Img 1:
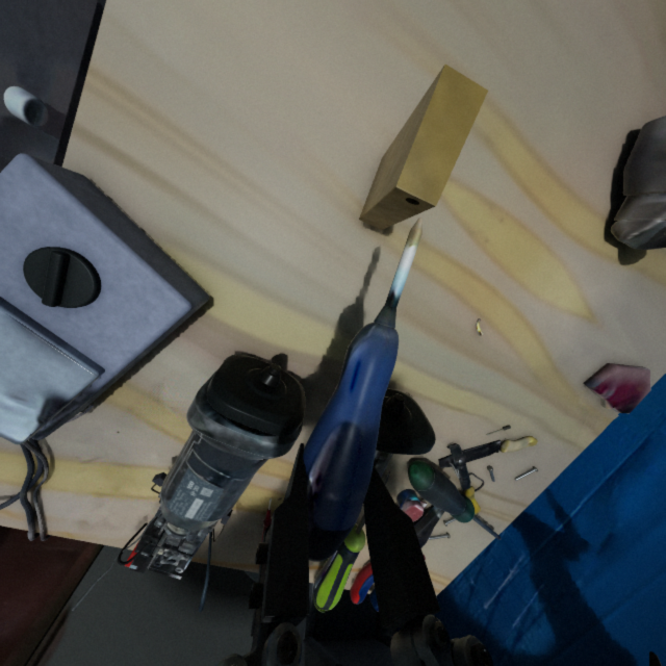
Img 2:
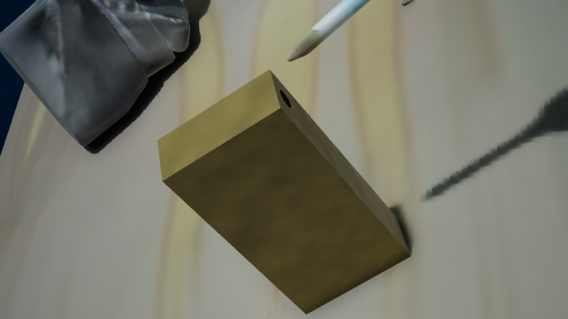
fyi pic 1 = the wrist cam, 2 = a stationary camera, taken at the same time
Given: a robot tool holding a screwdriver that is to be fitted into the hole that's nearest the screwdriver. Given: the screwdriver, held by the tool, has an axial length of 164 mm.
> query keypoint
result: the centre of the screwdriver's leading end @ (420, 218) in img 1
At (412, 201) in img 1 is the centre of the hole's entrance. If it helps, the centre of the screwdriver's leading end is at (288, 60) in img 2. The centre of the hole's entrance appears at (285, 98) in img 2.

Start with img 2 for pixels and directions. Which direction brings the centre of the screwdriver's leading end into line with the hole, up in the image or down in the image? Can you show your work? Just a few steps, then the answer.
Leading end at (288, 60), hole at (285, 98)
Gap along the axis ≈ 7.8 mm
Pushed straight in, it lands at (267, 73)
Its miss has a component of 31.1 px up in the image
Scale that way ≈ 3.17 px/mm
Offset = 31.1 / 3.17 = 9.8 mm
=> down

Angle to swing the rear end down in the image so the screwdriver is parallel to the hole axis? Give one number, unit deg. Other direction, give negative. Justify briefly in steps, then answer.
Leading end at (288, 60)
20 mm back along its center line: (335, 17)
If it were straight, that would be at (341, 26)
The difference has a component of 10.8 px up in the image
At about 3.26 px/mm, that's 10.8 / 3.26 = 3.3 mm
Its rear end leans asin(3.3 / 20) = 9° that way, so its leading end points down in the image
=> 9

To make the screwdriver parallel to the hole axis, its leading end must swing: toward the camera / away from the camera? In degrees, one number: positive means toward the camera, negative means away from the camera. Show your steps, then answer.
If it were straight, the screwdriver would be seen about 79° from end-on
It's seen about 77° from end-on
Its rear end leans 79 - 77 = 2° toward the camera, so its leading end points away from the camera
=> 2

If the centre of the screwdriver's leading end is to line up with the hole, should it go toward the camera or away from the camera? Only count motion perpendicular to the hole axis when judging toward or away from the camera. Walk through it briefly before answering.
Img 2: leading end at (288, 60), hole at (285, 98)
Img 1: leading end at (420, 218), hole at (412, 201)
Let g be the gap along the axis, d the offset away from img 2's camera, and s the offset downward in img 2
s ≈ -9.8 mm
In img 2 it looks 7.0 mm out along the axis: 0.98 g + 0.21 d = 7.0
In img 1 it looks 6.3 mm across the axis (right is positive): 0.62 d - 0.79 s = 6.3
Solving: g = 7.6 mm, d = -2.3 mm
=> away
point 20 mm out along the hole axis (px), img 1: (394, 243)
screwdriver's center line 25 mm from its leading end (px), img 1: (403, 273)
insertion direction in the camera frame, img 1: [0.36, -0.90, -0.25]
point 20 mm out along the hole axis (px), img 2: (338, 65)
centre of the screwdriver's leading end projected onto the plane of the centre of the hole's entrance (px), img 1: (428, 200)

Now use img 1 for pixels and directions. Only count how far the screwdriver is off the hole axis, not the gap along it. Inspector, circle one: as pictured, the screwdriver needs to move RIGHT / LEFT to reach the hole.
Left
